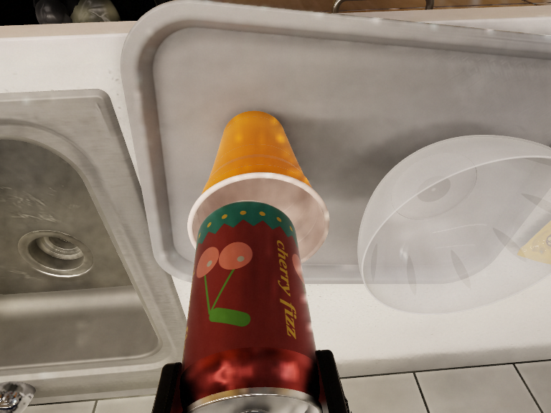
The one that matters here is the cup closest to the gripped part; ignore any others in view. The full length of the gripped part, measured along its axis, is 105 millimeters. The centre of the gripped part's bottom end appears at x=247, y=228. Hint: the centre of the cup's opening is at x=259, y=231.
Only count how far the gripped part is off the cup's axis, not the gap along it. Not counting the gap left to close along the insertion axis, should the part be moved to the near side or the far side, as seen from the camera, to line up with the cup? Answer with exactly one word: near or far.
far
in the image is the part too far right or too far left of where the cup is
too far left
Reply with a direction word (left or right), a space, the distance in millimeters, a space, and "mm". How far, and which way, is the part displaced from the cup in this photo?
left 7.7 mm
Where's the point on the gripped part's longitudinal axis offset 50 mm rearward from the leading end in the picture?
x=248, y=299
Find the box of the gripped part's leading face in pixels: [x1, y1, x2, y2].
[207, 198, 285, 254]
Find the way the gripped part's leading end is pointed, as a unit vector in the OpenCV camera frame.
[-0.08, -0.66, 0.75]
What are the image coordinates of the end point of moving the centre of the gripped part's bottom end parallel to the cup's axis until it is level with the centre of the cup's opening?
x=246, y=217
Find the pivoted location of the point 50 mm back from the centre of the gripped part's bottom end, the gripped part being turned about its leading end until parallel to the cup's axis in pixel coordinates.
x=248, y=299
